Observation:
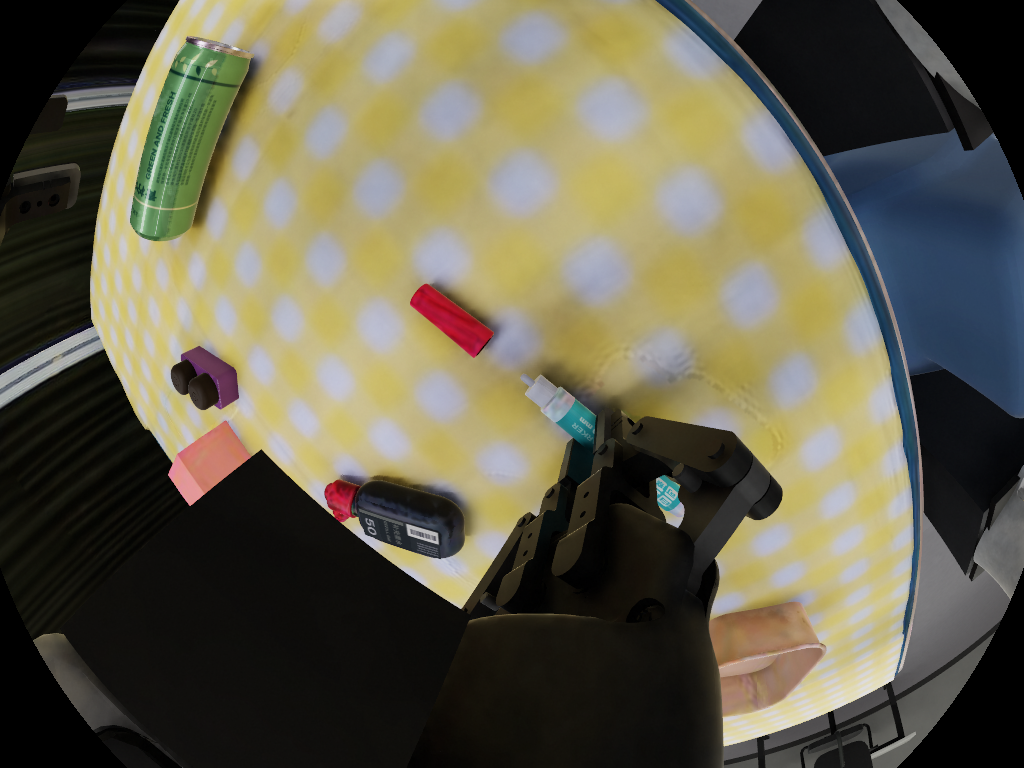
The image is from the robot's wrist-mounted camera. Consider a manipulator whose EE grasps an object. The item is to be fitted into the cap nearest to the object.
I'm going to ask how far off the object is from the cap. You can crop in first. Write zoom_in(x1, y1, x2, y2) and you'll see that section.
zoom_in(410, 240, 590, 420)
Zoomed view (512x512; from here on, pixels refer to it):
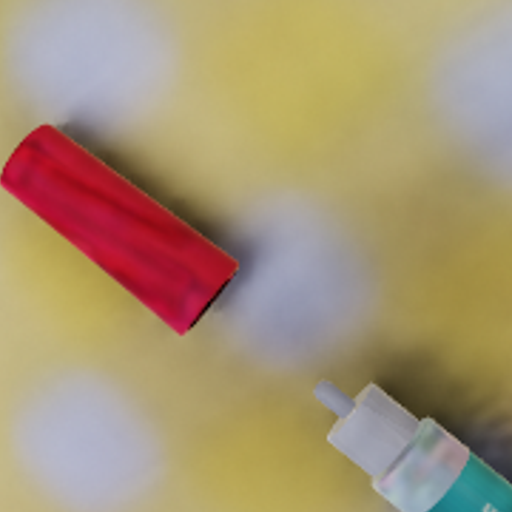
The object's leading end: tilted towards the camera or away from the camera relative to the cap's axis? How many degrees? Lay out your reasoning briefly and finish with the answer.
If it were straight, the object would be seen about 94° from end-on
It's seen about 95° from end-on
Its tail end leans 95 - 94 = 1° away from the camera, so its leading end points towards the camera
So: towards, 1 degree
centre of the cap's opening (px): (211, 300)
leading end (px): (316, 384)
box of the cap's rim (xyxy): [187, 269, 235, 331]
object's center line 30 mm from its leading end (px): (451, 493)
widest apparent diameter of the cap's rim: 79 px
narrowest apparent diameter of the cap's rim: 4 px
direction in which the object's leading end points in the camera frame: [-0.78, -0.62, -0.08]
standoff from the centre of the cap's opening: 22.9 mm
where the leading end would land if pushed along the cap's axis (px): (209, 300)
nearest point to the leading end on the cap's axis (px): (315, 382)
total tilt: 1 degree
